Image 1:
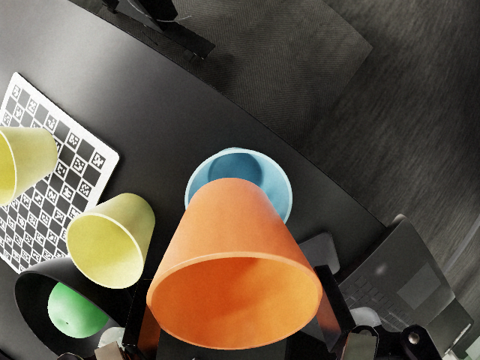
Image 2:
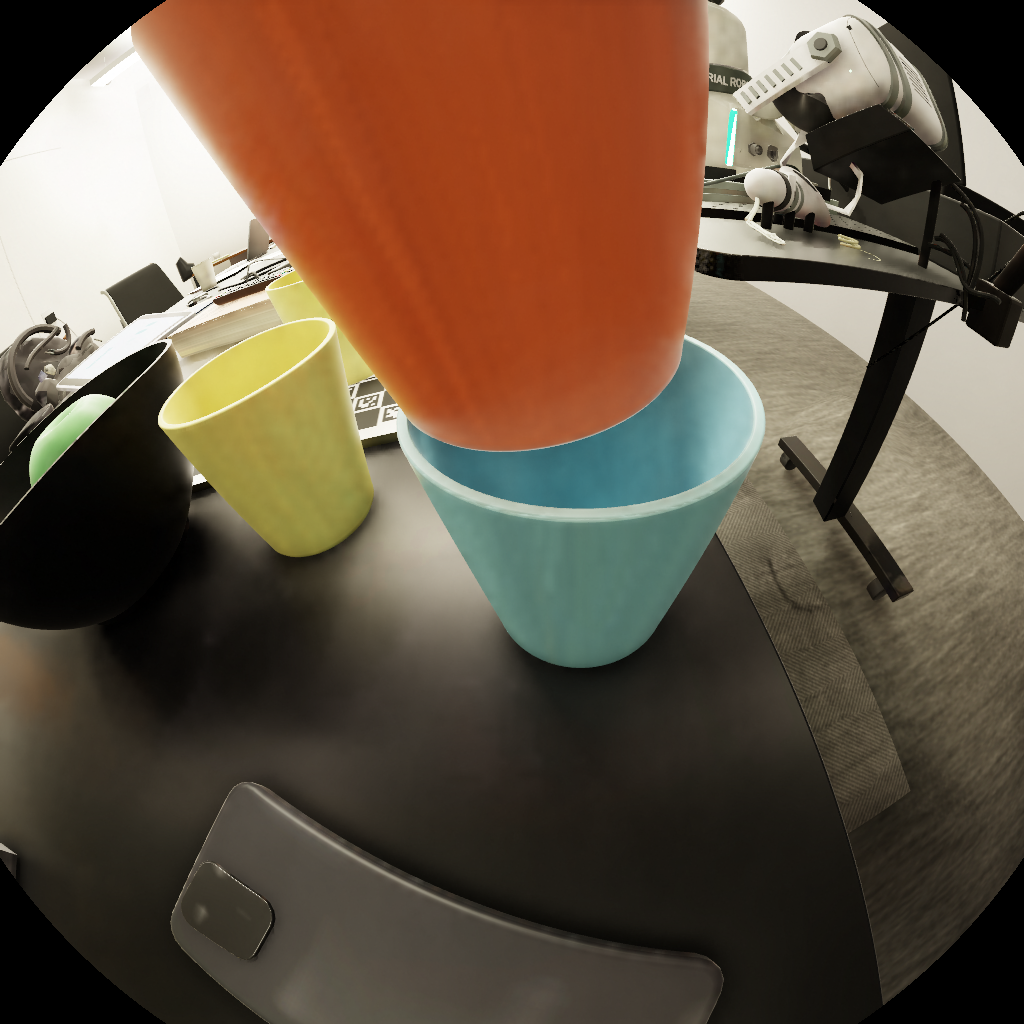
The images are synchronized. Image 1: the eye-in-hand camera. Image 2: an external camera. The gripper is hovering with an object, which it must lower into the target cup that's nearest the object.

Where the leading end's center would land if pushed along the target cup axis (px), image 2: [539, 381]
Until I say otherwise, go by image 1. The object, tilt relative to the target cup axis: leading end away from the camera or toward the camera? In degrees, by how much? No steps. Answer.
Toward, 10.1°
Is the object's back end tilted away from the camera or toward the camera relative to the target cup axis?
Away
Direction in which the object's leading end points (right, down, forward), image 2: [0.24, 0.57, 0.79]
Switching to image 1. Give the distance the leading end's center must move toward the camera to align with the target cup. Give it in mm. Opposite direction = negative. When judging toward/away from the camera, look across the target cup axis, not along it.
4.7
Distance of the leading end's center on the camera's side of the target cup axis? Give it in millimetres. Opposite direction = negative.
-4.7
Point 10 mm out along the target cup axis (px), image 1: [240, 208]
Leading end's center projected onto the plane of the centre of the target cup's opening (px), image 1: [229, 210]
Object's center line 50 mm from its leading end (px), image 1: [232, 267]
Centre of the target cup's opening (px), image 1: [239, 203]
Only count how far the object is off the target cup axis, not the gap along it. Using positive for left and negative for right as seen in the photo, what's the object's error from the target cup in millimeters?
+7.4 mm
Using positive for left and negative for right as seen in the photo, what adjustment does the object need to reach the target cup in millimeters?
-7.4 mm
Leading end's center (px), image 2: [536, 353]
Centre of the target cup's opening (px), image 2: [580, 381]
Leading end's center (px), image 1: [229, 214]
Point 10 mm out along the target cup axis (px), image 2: [578, 337]
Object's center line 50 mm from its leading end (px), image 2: [465, 105]
